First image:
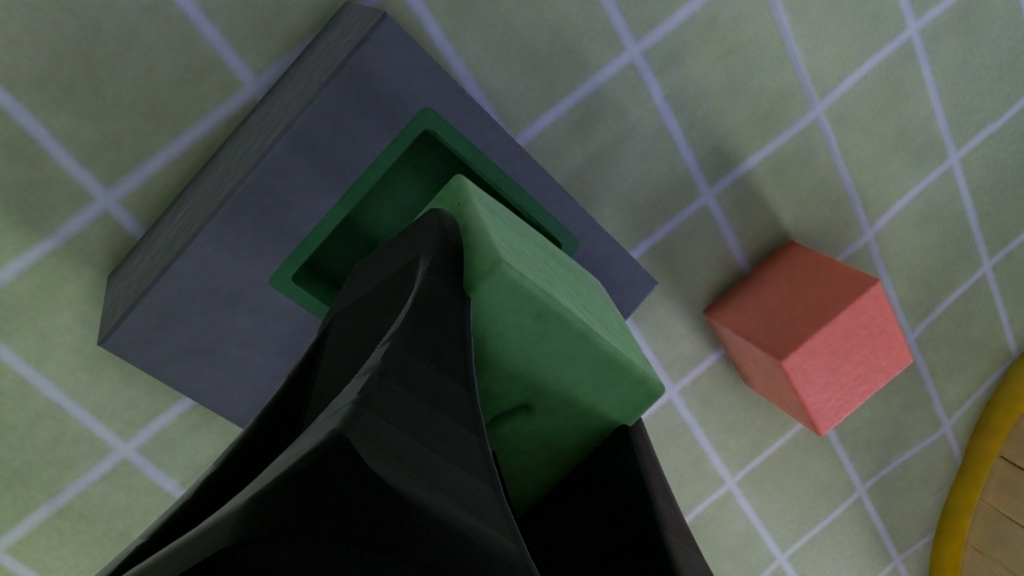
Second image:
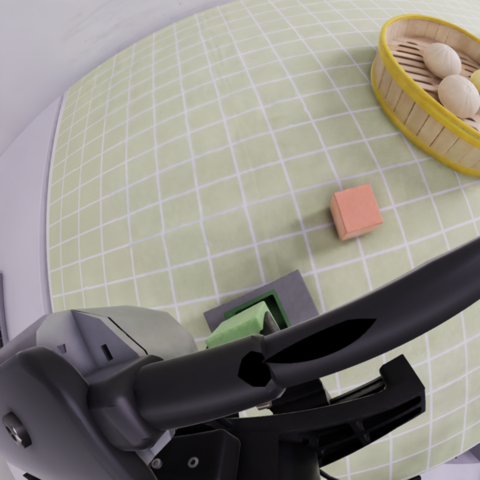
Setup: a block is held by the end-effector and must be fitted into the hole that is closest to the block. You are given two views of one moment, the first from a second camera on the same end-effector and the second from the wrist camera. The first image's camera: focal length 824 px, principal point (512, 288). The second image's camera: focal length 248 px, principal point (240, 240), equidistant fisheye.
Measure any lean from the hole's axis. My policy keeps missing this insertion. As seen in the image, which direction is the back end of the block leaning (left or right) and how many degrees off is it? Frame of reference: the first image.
Left, 9 degrees
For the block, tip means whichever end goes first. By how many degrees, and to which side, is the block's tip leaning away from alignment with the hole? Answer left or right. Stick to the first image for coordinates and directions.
9 degrees, right
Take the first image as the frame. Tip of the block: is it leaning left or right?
Right.
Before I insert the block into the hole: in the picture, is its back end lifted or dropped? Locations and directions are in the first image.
Dropped
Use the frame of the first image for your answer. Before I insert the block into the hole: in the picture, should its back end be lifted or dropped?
Lifted
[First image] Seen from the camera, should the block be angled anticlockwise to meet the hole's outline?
No
